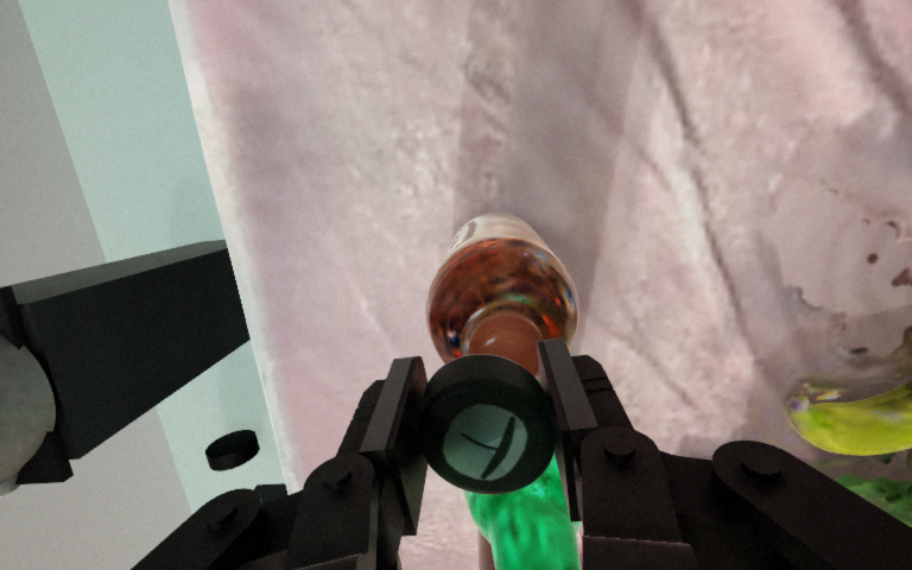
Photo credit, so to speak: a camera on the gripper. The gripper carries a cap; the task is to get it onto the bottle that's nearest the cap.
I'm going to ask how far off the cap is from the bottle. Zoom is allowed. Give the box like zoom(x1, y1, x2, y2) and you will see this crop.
zoom(380, 300, 600, 520)
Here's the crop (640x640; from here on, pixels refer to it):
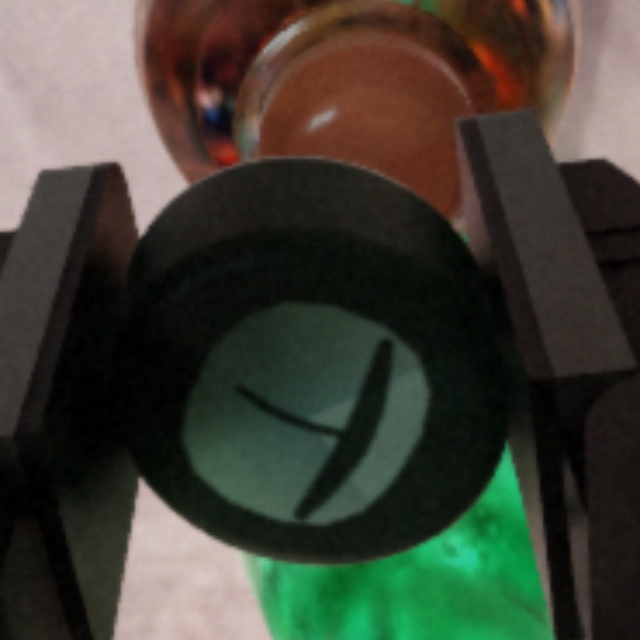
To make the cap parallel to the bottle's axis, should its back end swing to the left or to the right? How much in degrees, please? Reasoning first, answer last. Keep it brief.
Leading end at (304, 303)
10 mm back along its center line: (303, 371)
If it were straight, that would be at (305, 365)
The difference has a component of 2.5 px to the left
At about 12.62 px/mm, that's 2.5 / 12.62 = 0.2 mm
Its back end leans asin(0.2 / 10) = 1° that way, so its leading end points to the right
=> 1° right
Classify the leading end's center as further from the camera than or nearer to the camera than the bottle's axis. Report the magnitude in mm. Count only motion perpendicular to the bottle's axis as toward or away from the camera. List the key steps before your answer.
Leading end at (304, 303), bottle at (371, 172)
Gap along the axis ≈ 35.9 mm
Pushed straight on, it lands at (301, 147)
Its miss has a component of 30.2 px nearer to the camera
Scale that way ≈ 8.25 px/mm
Offset = 30.2 / 8.25 = 3.7 mm
=> 3.7 mm nearer
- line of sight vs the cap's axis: 32°
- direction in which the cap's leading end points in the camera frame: [0.07, -0.29, 0.95]
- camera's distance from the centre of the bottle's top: 15.1 cm
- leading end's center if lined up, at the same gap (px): (394, 336)
